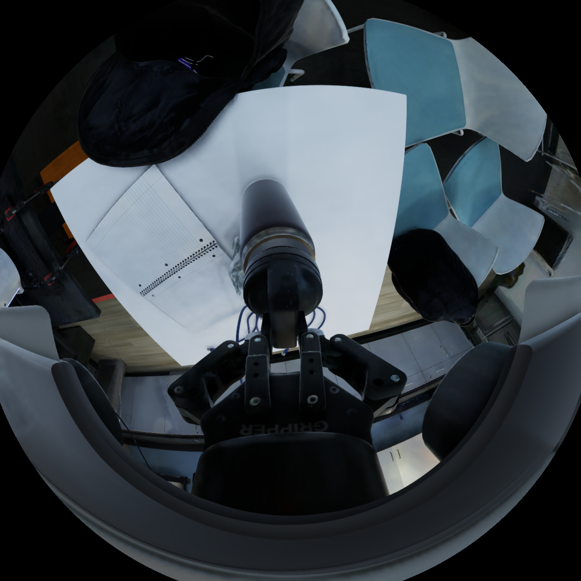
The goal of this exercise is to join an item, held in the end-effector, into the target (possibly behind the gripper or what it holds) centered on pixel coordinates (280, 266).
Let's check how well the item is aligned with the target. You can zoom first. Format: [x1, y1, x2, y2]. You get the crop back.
[220, 210, 360, 350]
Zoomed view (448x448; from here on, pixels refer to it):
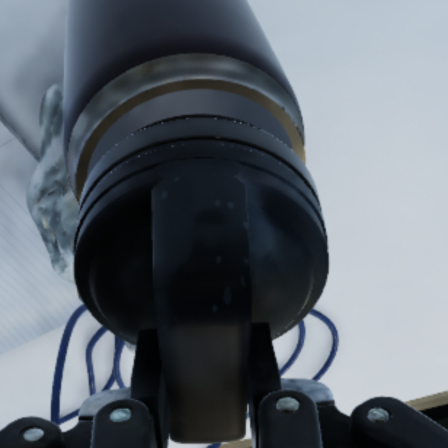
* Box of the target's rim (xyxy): [86, 89, 295, 255]
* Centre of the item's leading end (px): [199, 202]
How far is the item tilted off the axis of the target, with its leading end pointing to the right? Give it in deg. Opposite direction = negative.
7
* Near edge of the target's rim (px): [171, 91]
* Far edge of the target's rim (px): [209, 252]
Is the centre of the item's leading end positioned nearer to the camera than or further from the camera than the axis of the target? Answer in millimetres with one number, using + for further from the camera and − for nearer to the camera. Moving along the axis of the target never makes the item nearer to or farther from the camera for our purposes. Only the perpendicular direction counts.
5.3
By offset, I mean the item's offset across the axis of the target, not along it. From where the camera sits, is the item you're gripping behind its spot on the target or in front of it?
Behind
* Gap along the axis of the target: 6.0 mm
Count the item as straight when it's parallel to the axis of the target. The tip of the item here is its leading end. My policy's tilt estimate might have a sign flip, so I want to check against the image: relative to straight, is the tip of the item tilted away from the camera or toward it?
The tip is tilted away from the camera.
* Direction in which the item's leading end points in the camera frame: [-0.05, -0.70, 0.72]
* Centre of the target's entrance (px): [192, 180]
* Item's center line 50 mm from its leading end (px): [203, 317]
